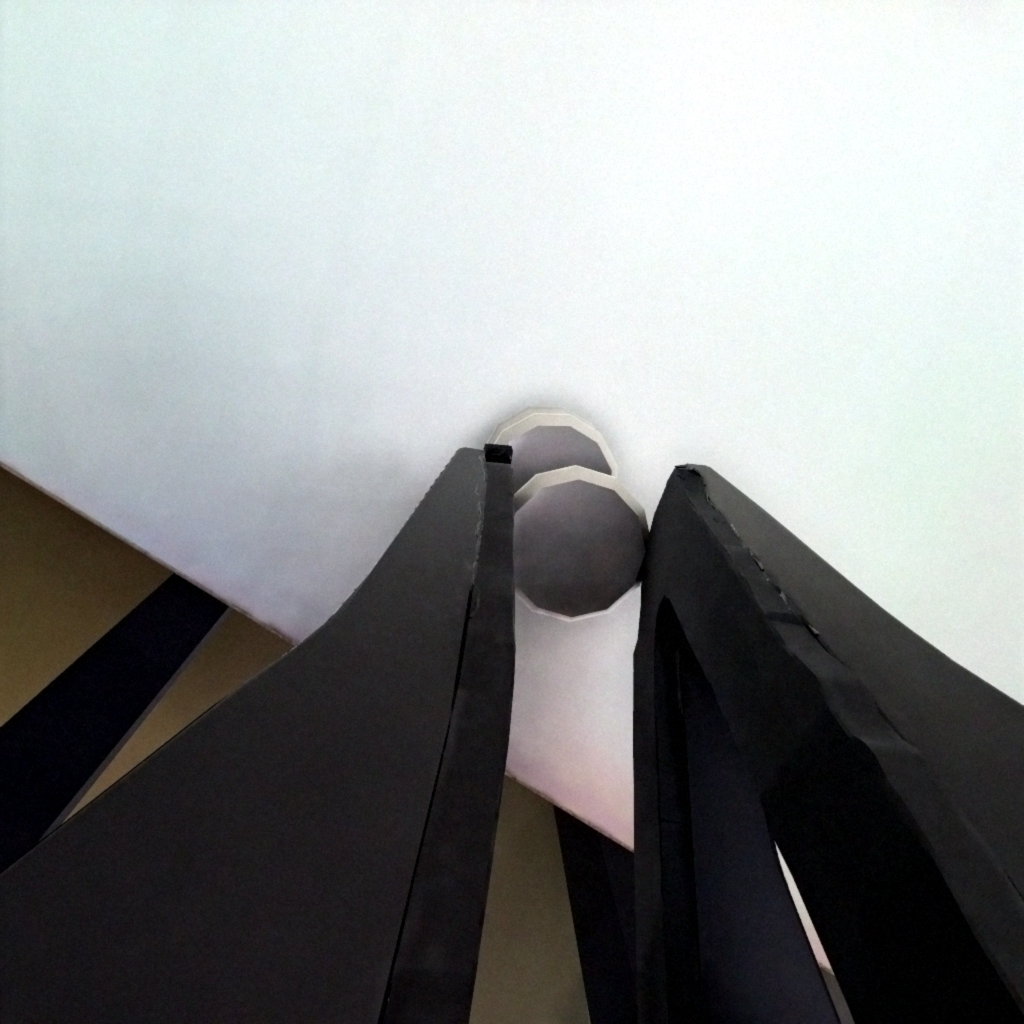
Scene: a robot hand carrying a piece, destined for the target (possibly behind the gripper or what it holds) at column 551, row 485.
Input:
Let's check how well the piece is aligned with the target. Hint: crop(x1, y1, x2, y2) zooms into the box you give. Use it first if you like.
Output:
crop(390, 310, 760, 680)
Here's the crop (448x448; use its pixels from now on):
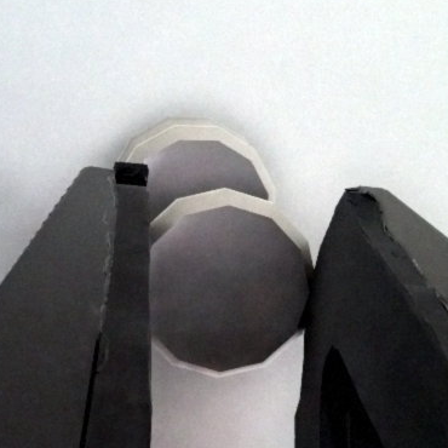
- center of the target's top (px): (196, 212)
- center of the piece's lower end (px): (219, 278)
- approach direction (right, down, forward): [-0.05, -0.25, 0.97]
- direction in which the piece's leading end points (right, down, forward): [-0.03, -0.18, 0.98]
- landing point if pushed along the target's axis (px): (207, 252)
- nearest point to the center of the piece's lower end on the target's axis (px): (206, 234)

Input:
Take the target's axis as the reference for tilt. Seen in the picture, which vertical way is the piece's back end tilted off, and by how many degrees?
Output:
Up, 4°

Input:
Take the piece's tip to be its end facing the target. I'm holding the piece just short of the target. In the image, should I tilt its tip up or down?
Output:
Up

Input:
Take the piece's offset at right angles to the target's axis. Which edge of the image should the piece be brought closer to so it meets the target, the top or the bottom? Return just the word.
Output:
top

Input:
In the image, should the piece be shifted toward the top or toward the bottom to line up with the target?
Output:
Toward the top
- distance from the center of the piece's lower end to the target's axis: 4.2 mm
